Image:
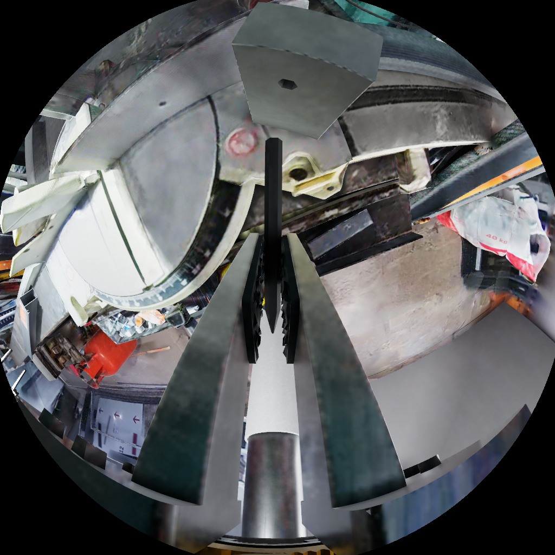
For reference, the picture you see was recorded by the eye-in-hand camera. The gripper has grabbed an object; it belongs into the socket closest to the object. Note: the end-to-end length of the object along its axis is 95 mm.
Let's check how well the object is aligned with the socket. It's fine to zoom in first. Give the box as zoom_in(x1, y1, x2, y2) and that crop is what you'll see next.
zoom_in(170, 30, 350, 210)
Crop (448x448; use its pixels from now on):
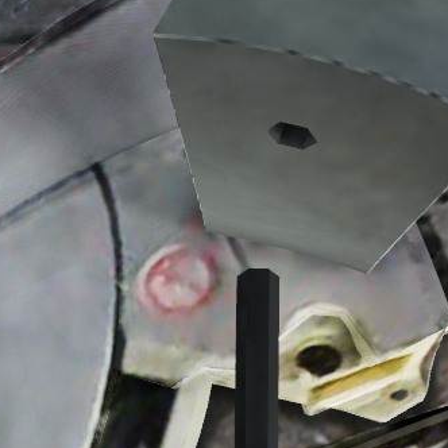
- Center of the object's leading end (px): (258, 274)
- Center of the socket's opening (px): (291, 136)
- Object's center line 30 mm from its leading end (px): (256, 427)
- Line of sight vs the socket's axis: 58.1 deg
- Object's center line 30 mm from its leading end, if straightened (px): (215, 423)
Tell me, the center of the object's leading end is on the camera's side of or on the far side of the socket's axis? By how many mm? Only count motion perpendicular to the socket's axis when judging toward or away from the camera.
Far side, 1.9 mm
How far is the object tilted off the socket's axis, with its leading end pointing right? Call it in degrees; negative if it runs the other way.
-13.8
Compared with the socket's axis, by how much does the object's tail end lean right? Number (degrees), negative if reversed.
+13.8
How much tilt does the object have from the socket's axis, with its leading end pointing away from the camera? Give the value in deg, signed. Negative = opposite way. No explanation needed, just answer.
+9.2
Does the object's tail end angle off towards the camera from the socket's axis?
Yes
